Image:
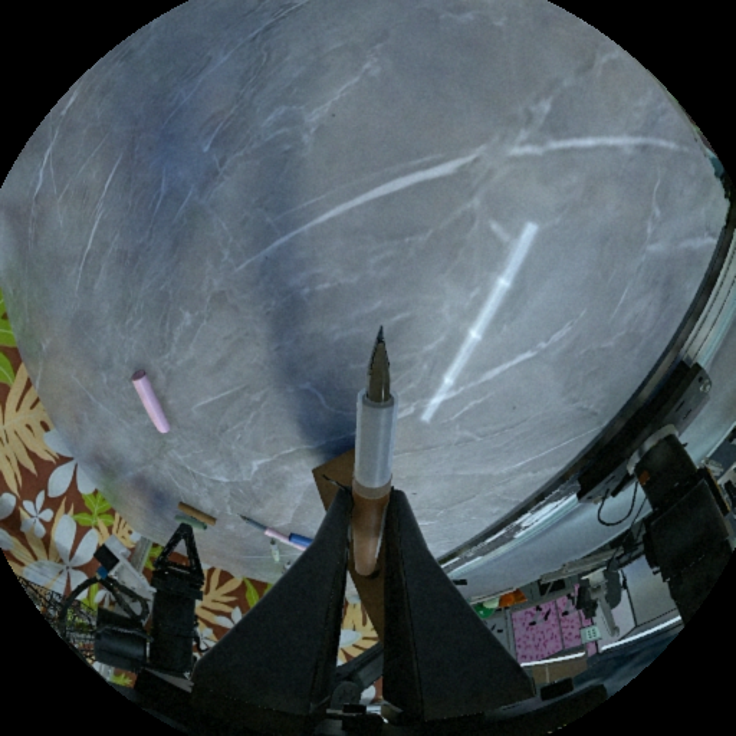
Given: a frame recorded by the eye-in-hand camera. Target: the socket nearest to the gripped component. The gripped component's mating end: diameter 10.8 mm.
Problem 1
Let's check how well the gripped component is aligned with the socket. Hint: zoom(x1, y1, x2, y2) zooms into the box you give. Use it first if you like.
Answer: zoom(280, 490, 430, 640)
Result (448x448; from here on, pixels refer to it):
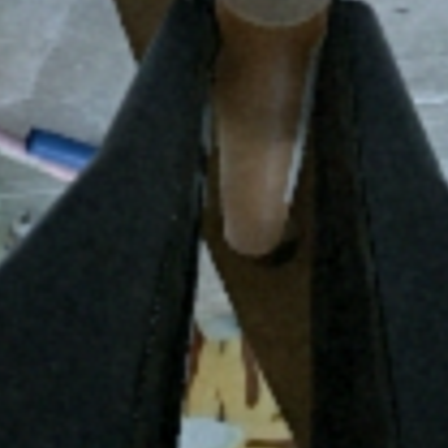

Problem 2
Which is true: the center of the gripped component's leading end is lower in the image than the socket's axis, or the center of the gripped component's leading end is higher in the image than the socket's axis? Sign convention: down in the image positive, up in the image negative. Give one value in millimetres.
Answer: 0.8

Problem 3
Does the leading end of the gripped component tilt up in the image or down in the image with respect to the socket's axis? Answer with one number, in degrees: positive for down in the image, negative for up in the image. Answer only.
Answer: 6

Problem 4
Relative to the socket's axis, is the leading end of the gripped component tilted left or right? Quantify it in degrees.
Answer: Left, 20°

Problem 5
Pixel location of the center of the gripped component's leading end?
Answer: x=253, y=234

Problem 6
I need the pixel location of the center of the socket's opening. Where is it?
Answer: x=269, y=240

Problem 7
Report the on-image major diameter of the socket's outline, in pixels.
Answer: 62 px

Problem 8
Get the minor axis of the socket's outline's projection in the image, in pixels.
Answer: 56 px

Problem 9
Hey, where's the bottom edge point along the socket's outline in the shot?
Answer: x=269, y=269

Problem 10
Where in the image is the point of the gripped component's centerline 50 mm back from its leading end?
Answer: x=265, y=102

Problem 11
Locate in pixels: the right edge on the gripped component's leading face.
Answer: x=280, y=235

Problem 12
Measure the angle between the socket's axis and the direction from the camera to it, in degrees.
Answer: 22°

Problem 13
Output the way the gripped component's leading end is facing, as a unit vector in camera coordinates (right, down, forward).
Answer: [-0.04, 0.87, 0.48]

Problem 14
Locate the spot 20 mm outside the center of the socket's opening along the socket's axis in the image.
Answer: x=232, y=213

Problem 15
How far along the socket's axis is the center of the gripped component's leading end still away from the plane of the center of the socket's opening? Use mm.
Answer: 8.7 mm

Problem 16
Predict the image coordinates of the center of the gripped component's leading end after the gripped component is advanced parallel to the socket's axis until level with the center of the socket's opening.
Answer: x=268, y=244
